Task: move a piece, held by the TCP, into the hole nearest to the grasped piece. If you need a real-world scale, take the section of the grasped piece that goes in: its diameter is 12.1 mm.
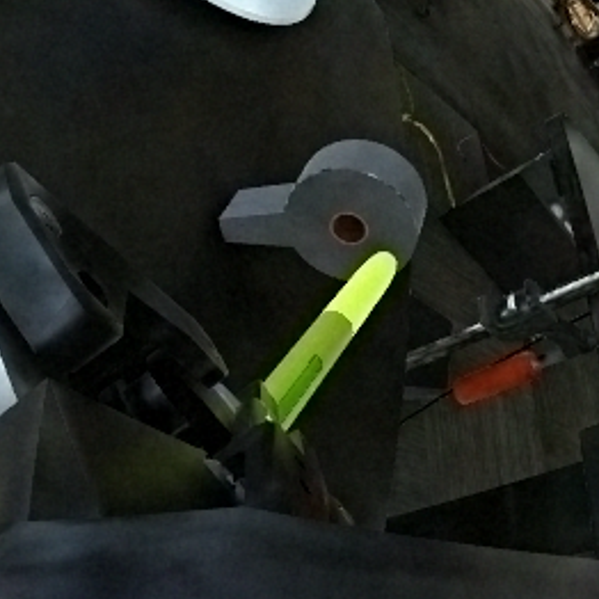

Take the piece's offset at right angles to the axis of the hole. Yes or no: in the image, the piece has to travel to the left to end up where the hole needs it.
Yes
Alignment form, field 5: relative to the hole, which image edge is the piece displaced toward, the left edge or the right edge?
Right edge
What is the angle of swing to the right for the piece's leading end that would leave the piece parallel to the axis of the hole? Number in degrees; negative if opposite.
-10
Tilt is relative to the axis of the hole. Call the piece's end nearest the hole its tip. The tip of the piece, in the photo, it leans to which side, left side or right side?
right
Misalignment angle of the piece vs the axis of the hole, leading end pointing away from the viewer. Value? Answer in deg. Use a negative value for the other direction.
9
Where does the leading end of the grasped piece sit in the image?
[385, 261]
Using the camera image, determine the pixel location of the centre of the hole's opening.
[348, 228]
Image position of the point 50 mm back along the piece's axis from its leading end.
[336, 326]
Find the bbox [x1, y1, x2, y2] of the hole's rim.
[332, 214, 365, 242]
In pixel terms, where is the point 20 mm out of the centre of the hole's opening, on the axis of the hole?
[335, 258]
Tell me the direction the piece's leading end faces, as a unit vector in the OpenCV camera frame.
[0.35, -0.48, 0.81]
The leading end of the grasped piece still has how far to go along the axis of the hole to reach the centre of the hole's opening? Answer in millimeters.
13.4 mm
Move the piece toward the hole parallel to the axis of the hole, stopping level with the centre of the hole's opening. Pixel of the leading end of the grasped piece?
[392, 241]
